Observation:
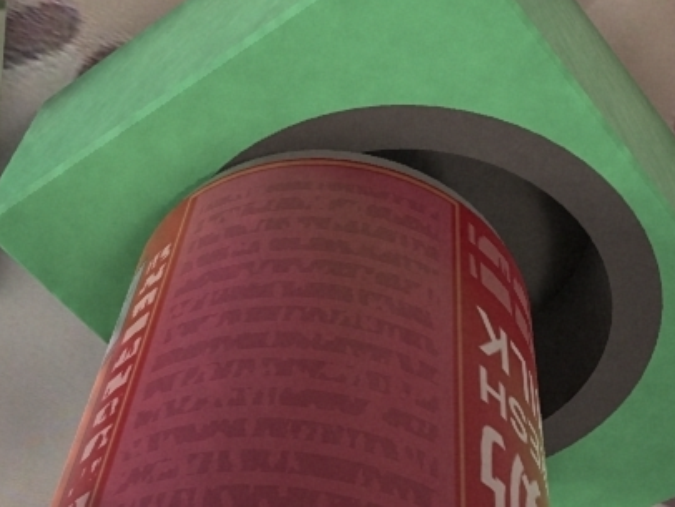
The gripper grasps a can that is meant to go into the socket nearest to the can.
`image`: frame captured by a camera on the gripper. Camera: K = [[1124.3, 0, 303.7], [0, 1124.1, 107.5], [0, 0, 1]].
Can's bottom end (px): [330, 307]
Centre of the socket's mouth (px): [407, 315]
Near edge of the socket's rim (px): [424, 149]
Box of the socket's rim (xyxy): [209, 150, 612, 453]
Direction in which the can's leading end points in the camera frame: [0.10, -0.51, 0.85]
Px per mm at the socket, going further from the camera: 4.6
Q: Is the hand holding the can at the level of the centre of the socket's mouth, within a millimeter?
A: Yes
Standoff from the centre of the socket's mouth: 0.4 mm
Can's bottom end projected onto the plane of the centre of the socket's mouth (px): [330, 305]
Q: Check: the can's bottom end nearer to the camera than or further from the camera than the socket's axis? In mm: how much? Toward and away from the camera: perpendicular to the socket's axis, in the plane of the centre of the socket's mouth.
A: Nearer, 0.6 mm
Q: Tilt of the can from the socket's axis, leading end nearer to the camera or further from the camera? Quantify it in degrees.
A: Further, 1°
